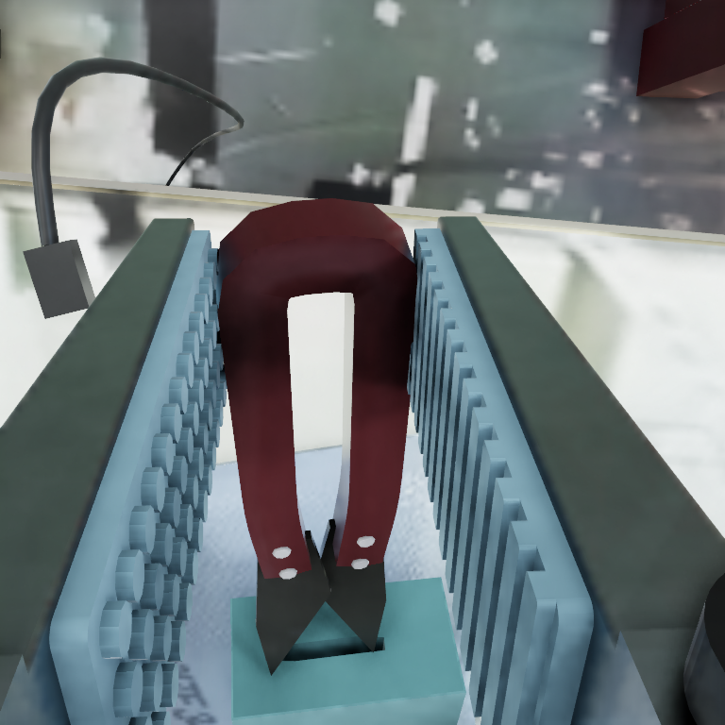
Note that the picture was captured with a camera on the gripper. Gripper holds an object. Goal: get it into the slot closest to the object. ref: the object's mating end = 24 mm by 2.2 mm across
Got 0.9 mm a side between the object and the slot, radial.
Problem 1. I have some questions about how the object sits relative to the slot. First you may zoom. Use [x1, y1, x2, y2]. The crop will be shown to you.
[140, 370, 490, 720]
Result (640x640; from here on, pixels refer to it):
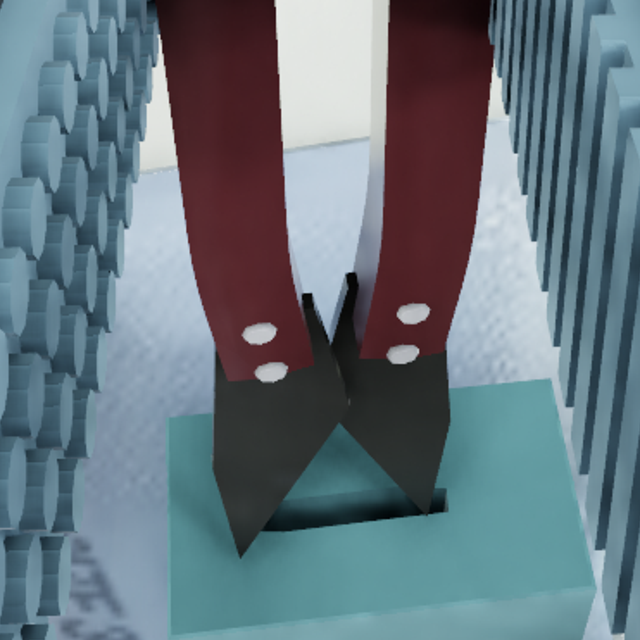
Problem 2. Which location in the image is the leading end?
[334, 531]
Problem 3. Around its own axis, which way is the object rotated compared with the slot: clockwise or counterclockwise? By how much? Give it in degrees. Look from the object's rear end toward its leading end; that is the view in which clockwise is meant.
Counterclockwise, 7°
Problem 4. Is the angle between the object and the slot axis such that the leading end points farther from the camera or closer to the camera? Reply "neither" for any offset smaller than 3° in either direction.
neither
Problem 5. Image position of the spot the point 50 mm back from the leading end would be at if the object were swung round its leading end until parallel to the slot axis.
[327, 292]
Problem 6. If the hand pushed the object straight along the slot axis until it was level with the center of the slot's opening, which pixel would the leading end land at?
[334, 531]
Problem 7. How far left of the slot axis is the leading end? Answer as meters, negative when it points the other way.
+0.0007
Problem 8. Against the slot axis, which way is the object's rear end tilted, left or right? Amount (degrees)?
0°
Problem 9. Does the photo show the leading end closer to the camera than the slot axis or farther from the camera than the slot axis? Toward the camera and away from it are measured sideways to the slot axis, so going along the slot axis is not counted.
Closer
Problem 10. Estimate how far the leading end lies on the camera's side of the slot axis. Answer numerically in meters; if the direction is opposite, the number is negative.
+0.0027
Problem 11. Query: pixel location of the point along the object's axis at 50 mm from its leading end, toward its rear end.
[330, 288]
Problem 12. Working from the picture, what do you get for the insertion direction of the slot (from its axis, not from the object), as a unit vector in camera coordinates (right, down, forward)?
[-0.02, 0.71, 0.71]
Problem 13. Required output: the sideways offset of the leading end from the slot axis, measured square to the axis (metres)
0.0028 m
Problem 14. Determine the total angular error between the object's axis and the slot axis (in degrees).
1°
